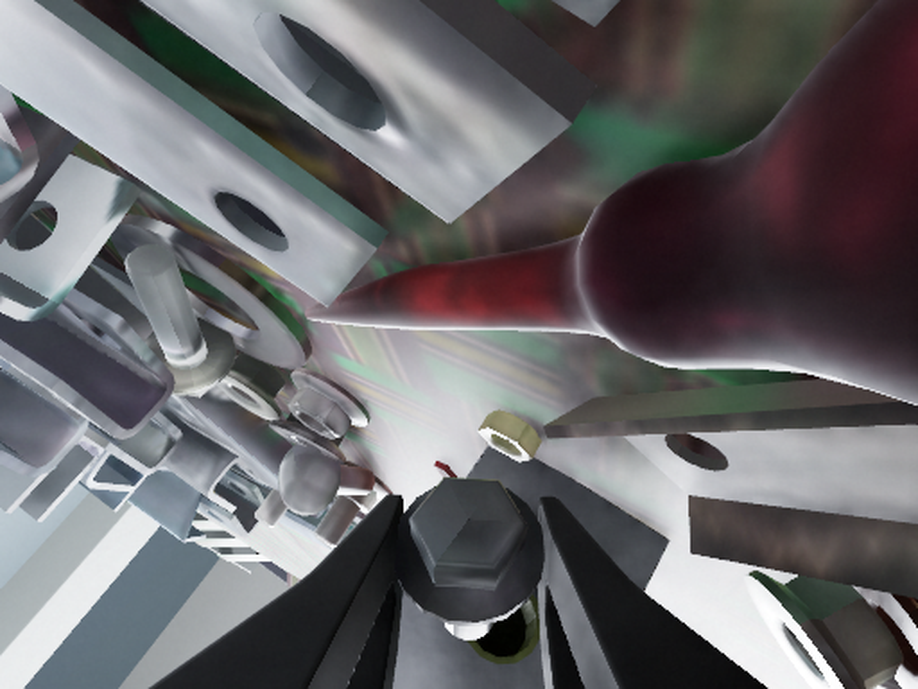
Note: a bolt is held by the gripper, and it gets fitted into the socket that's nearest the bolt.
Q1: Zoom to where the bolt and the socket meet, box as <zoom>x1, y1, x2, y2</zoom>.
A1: <zoom>400, 489, 600, 689</zoom>
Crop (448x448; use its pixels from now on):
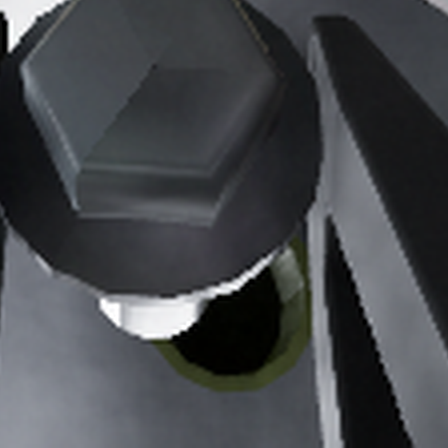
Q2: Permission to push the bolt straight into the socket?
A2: No. Swing the bolt's tail end 17° down in the image, pivoting on its leading end. Shift the bolt 7.0 mm right. Then slide it straight in.
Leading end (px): (154,280)
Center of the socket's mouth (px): (229,292)
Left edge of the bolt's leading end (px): (94,281)
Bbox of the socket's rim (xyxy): [155, 212, 303, 375]
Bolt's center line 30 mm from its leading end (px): (153,109)
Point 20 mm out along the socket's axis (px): (244,270)
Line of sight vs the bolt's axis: 22°
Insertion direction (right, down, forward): [0.00, 0.47, 0.88]
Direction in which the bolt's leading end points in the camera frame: [0.01, 0.71, 0.71]
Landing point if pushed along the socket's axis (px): (153,290)
